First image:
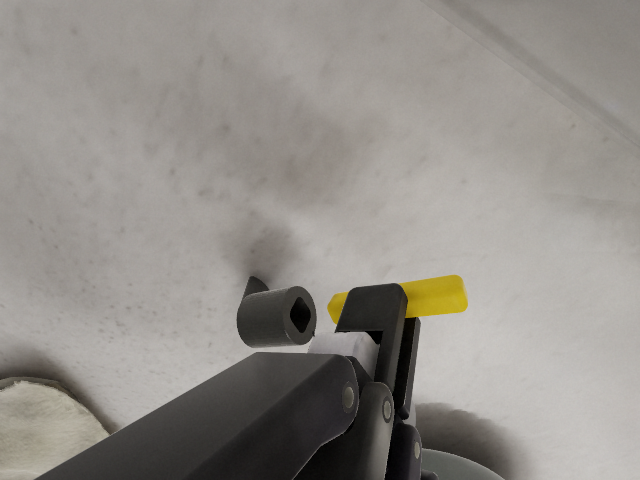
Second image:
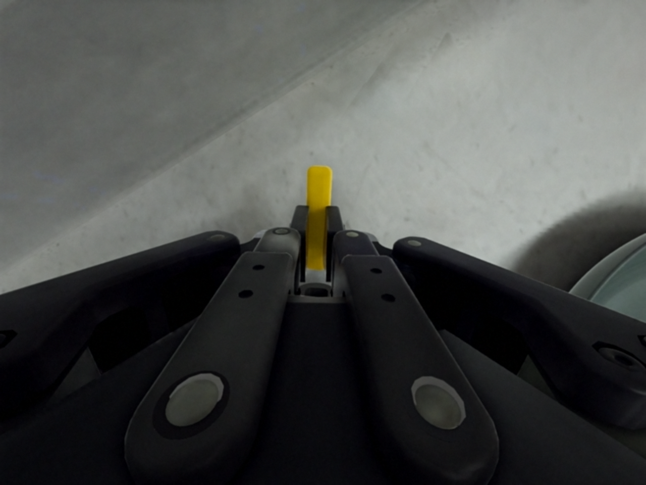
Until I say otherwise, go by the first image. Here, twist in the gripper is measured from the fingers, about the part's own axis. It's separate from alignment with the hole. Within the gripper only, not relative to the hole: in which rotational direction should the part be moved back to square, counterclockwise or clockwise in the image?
Counterclockwise

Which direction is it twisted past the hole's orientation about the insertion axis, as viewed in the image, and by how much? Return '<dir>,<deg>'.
clockwise,8

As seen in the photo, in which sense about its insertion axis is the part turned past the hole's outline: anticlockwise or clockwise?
clockwise
